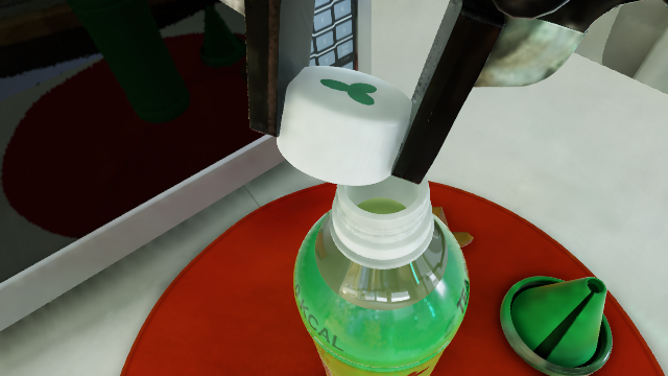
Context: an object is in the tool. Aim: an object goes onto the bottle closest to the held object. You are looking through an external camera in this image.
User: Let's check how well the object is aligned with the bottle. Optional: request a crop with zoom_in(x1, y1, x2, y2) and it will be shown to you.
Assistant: zoom_in(220, 10, 500, 290)
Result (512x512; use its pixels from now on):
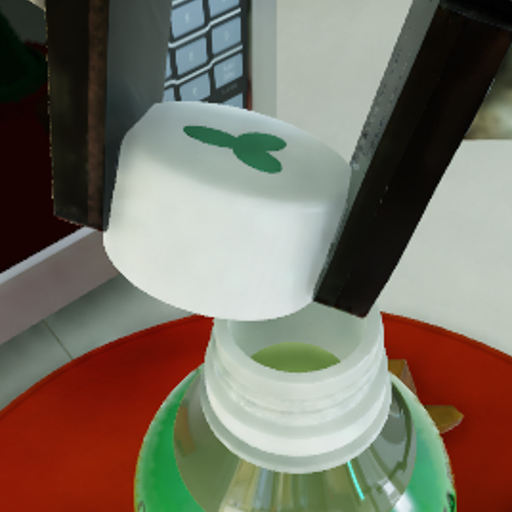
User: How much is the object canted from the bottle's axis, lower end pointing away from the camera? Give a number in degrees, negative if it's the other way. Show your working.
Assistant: If it were straight, the object would be seen about 45° from end-on
It's seen about 60° from end-on
Its tail end leans 60 - 45 = 15° away from the camera, so its lower end points toward the camera
Final answer: -15
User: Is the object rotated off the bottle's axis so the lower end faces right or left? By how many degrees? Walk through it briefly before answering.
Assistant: Lower end at (213, 256)
10 mm back along its center line: (230, 190)
If it were straight, that would be at (207, 199)
The difference has a component of 22.3 px right
At about 7.85 px/mm, that's 22.3 / 7.85 = 2.8 mm
Its tail end leans asin(2.8 / 10) = 16° that way, so its lower end points left
Final answer: Left, 16°
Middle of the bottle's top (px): (296, 314)
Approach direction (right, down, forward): [0.08, 0.63, 0.77]
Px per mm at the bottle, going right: 6.6
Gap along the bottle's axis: 13.3 mm
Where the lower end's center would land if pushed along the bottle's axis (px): (219, 318)
